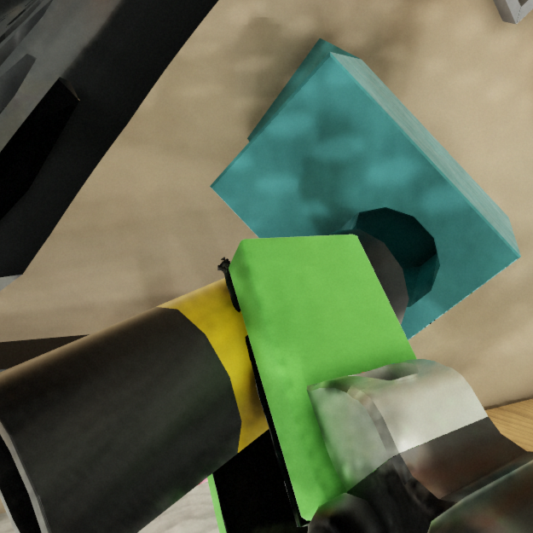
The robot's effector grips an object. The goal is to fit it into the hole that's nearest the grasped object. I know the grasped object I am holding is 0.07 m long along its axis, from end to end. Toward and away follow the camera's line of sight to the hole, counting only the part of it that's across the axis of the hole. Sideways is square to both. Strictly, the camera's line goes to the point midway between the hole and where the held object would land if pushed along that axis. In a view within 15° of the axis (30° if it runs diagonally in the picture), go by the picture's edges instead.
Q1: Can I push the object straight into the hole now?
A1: No. Swing the object's tail end 22° right and 12° toward the camera, pivoting on its leading end. Move the object 2.7 mm right and 4.0 mm toward the camera. Then slide it straight in.
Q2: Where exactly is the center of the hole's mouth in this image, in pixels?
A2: x=384, y=260
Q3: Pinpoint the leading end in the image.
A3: x=360, y=282
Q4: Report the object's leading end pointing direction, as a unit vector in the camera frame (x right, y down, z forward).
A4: [0.61, -0.23, 0.76]
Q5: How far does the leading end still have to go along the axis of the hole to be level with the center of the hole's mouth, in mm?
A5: 8.7 mm
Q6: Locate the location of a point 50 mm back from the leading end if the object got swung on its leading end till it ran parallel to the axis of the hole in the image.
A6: x=279, y=434
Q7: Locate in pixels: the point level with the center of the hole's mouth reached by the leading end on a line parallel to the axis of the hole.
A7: x=368, y=268
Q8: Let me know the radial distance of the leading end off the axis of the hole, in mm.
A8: 4.9 mm
